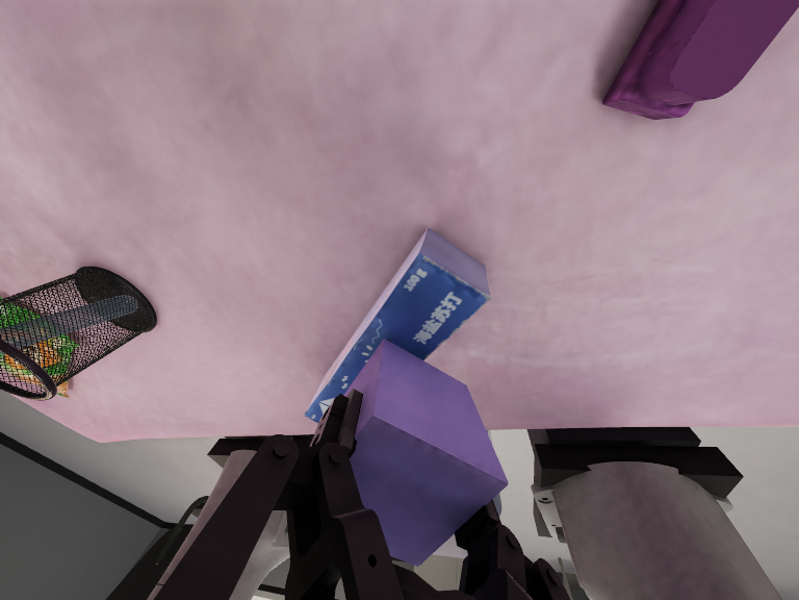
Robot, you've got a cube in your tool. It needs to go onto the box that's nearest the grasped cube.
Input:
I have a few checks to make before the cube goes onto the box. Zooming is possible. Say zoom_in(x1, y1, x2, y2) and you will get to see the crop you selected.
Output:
zoom_in(260, 150, 710, 600)
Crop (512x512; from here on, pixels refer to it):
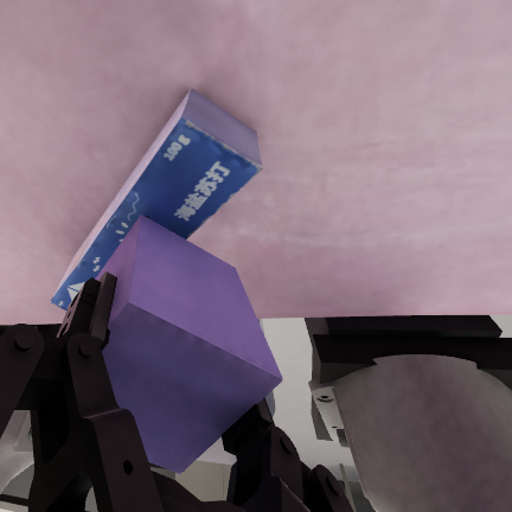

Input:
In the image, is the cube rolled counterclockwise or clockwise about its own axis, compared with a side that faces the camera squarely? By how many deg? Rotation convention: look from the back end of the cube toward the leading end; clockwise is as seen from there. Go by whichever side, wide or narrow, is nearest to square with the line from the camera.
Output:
Clockwise, 34°

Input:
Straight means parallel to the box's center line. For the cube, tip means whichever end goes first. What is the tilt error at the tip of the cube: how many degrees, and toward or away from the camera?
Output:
17° away from the camera

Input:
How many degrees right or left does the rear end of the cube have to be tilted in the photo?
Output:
6° left.

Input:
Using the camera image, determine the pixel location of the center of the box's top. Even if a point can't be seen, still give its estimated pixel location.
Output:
[126, 254]

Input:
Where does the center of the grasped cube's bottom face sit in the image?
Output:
[158, 281]

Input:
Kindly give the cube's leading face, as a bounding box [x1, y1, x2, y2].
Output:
[83, 212, 235, 340]

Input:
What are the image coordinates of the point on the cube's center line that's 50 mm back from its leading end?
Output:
[159, 354]

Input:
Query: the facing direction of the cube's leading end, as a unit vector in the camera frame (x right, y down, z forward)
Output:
[-0.01, -0.30, 0.95]

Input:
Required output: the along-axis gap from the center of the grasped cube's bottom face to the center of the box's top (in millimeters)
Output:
16 mm

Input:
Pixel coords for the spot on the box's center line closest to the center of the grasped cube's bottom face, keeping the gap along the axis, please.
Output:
[120, 274]

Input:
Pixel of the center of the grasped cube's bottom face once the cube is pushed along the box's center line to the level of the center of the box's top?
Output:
[162, 261]
